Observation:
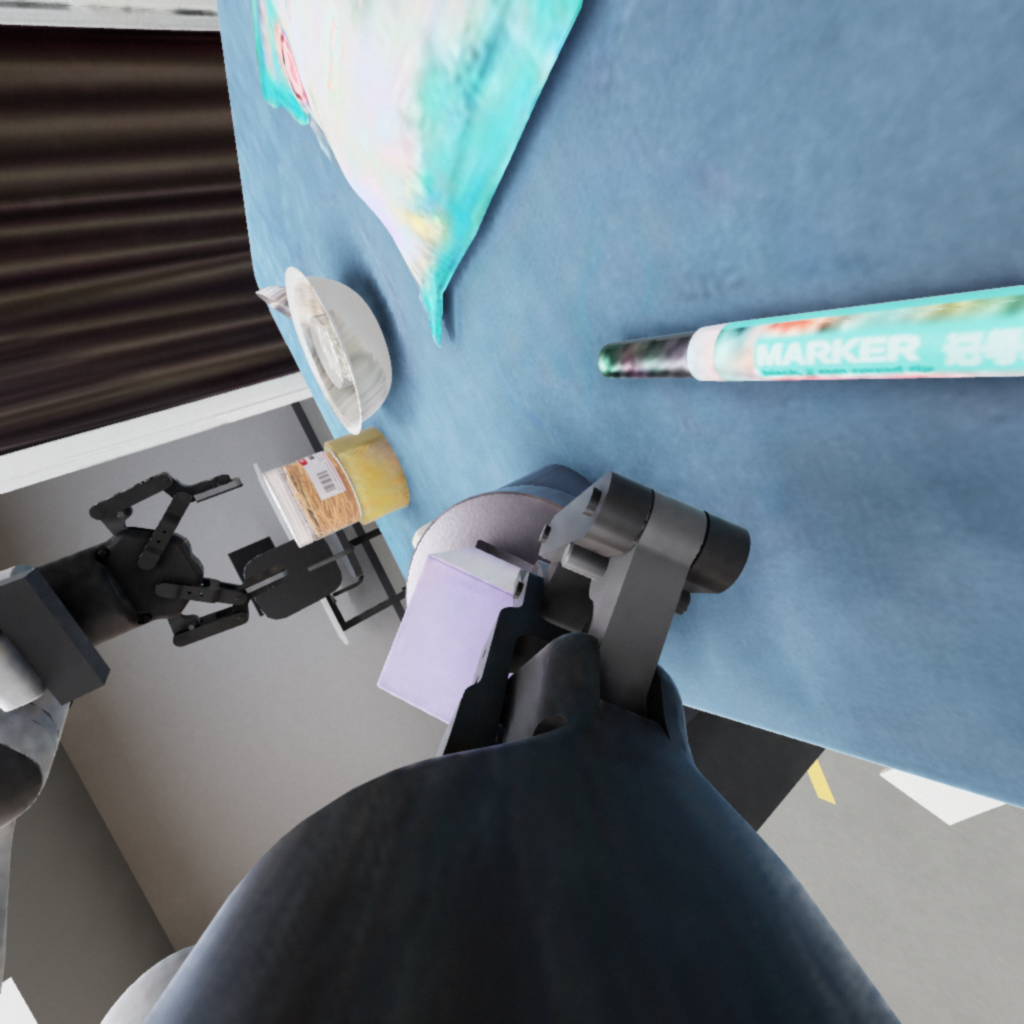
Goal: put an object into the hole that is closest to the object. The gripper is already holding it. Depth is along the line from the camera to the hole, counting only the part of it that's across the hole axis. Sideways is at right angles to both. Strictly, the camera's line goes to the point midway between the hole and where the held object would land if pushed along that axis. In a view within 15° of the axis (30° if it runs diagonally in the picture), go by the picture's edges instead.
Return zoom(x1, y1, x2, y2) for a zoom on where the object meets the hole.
zoom(330, 460, 630, 760)
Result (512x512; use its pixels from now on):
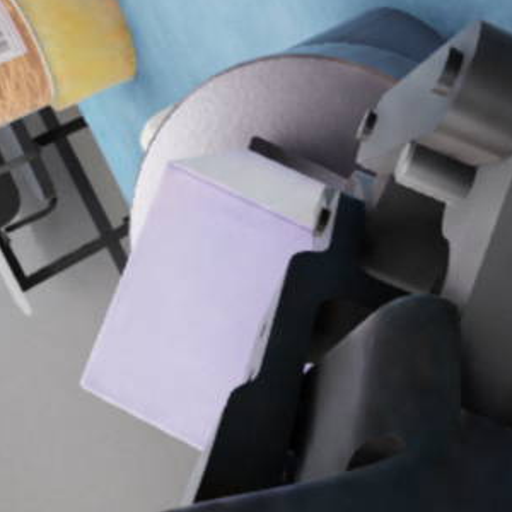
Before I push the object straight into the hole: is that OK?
Not yet. Tilt the object's tail end 13° to the far side, pivoting on its leading end. Shift the object 0.6 mm to the near side. Then push it straight in.
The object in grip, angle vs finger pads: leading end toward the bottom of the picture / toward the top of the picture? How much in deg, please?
0°
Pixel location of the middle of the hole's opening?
[305, 262]
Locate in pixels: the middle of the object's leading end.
[291, 276]
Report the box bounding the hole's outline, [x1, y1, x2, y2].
[197, 134, 429, 390]
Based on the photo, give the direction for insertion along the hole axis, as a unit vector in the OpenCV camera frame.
[0.37, -0.14, 0.92]
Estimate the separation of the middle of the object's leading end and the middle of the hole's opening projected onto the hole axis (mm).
9.3 mm
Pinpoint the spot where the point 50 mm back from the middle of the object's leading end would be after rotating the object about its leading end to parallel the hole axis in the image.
[194, 364]
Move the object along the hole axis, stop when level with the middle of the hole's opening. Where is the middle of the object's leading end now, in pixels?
[304, 264]
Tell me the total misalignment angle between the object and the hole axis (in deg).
13°
